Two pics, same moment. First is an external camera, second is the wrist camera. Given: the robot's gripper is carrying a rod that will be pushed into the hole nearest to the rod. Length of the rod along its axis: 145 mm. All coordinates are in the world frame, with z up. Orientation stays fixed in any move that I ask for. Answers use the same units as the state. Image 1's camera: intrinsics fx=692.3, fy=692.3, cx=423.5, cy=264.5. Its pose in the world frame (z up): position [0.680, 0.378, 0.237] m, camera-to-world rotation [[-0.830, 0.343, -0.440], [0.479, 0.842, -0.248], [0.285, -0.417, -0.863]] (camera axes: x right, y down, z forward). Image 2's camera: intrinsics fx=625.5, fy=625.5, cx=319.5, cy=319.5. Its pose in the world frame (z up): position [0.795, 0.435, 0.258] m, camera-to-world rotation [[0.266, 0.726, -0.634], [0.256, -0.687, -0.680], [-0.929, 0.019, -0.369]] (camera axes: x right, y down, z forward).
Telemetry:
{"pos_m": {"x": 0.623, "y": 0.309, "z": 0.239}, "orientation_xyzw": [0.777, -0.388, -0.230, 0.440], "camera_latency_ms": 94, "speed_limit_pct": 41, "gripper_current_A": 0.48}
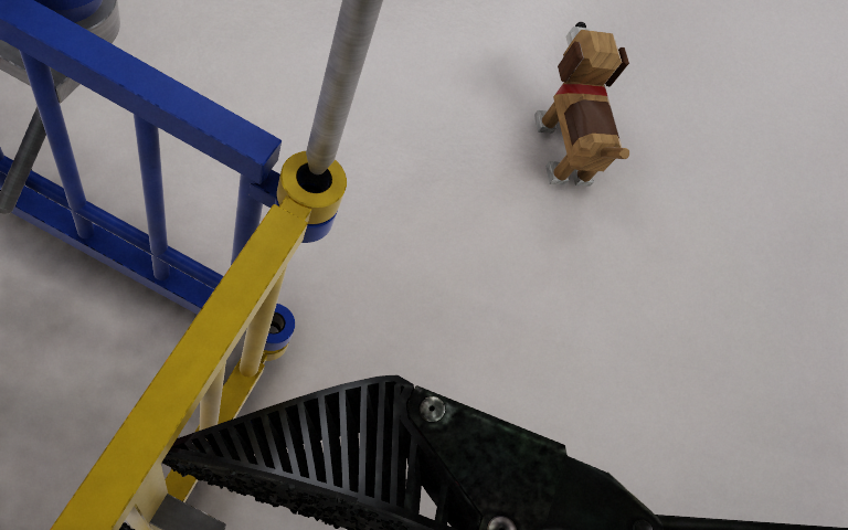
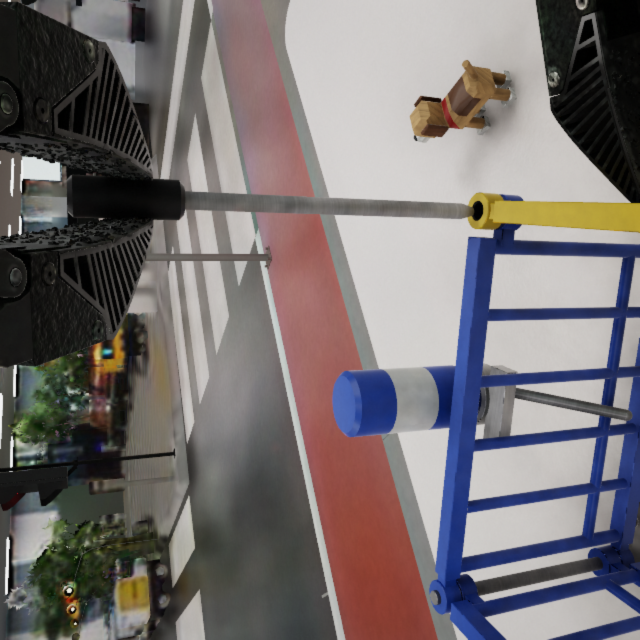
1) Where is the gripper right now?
{"x": 0.623, "y": 0.309, "z": 0.239}
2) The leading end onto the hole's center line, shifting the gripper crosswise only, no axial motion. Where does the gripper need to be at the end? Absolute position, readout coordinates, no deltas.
{"x": 0.624, "y": 0.310, "z": 0.239}
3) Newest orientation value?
[0.777, -0.388, -0.230, 0.440]
